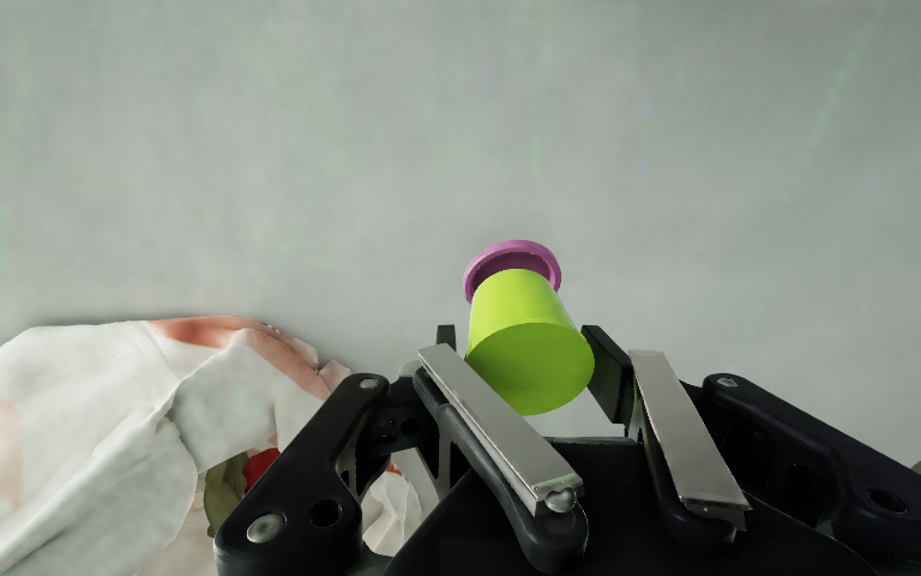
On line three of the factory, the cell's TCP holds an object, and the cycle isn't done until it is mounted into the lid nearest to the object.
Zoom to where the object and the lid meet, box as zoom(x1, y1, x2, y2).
zoom(340, 100, 650, 410)
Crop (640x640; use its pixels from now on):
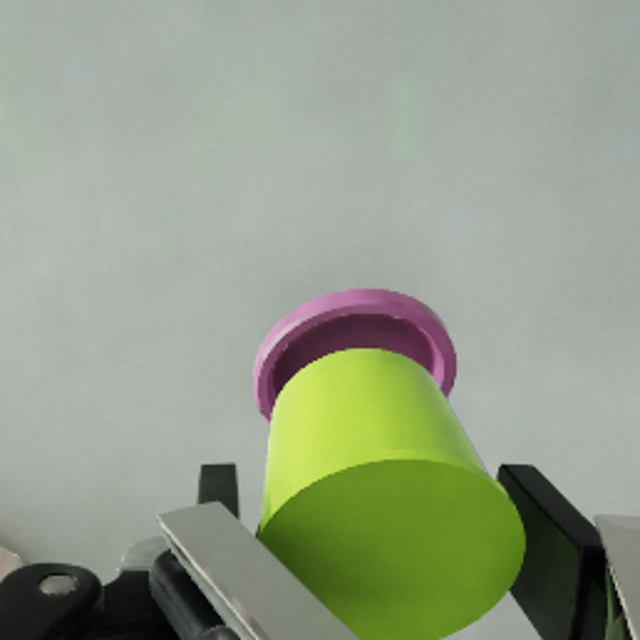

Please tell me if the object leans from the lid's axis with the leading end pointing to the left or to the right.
left

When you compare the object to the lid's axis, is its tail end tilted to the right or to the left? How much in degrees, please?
3 degrees right

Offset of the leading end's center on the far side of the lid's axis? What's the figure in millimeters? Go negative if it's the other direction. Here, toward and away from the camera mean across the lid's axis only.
-9.3

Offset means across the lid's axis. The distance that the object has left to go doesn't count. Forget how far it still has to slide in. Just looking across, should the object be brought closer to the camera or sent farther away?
farther away

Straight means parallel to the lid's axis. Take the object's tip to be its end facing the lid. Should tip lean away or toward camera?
toward

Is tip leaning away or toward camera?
away

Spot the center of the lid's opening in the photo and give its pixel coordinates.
(354, 382)

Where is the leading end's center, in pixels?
(356, 416)

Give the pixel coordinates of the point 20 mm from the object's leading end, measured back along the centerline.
(372, 470)

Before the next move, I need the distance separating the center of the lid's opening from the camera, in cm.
21.1 cm

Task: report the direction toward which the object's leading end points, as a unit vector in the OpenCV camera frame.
[-0.04, -0.51, 0.86]

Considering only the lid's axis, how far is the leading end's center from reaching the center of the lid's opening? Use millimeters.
23.7 mm

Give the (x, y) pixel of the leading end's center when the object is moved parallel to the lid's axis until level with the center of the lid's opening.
(344, 353)
